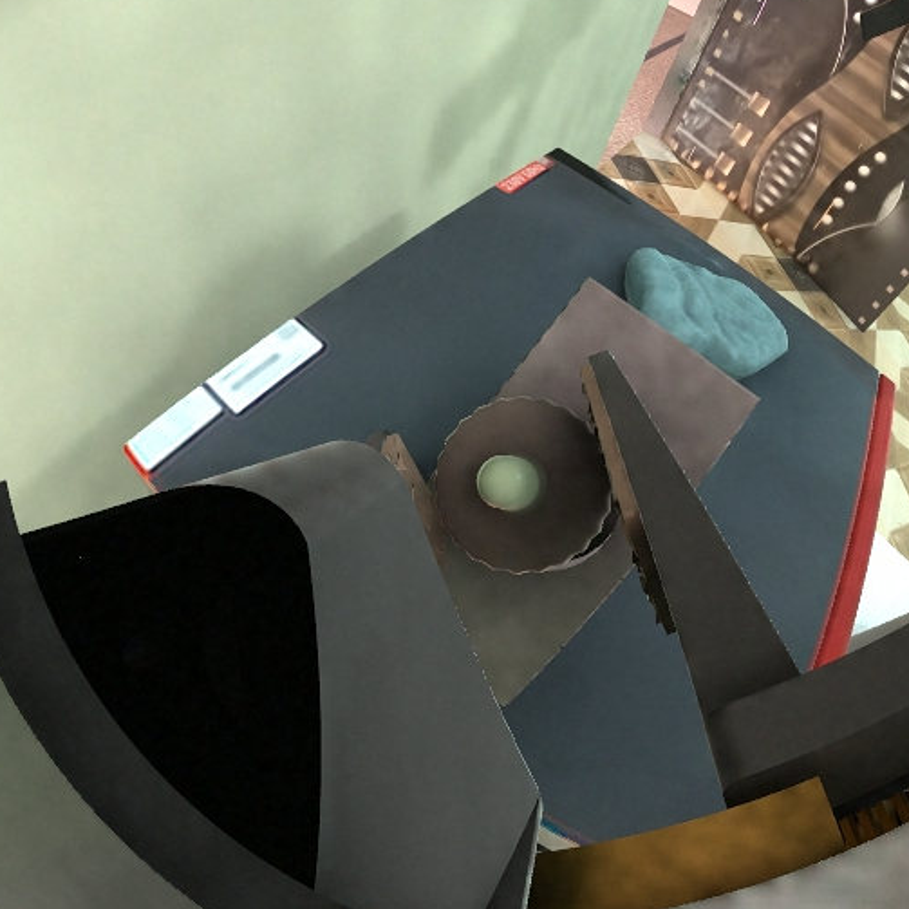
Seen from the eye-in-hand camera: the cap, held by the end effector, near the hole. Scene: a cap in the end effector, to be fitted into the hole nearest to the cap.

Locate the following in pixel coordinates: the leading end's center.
[527, 485]
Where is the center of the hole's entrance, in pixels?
[545, 496]
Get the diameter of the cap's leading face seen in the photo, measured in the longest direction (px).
171 px
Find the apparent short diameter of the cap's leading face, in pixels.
168 px
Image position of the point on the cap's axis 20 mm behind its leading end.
[505, 482]
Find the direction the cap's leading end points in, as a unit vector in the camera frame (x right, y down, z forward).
[0.22, 0.28, 0.93]
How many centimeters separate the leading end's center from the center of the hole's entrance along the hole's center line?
Can't tell exactly when looking along the axis: about 1.6 to 3.2 cm. A side view would help.
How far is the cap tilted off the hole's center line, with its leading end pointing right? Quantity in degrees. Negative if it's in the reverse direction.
0
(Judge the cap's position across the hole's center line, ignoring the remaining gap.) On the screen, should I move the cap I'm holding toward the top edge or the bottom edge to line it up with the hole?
bottom
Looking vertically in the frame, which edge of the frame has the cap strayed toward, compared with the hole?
The top edge
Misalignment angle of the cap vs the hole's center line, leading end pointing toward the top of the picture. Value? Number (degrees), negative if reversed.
-2
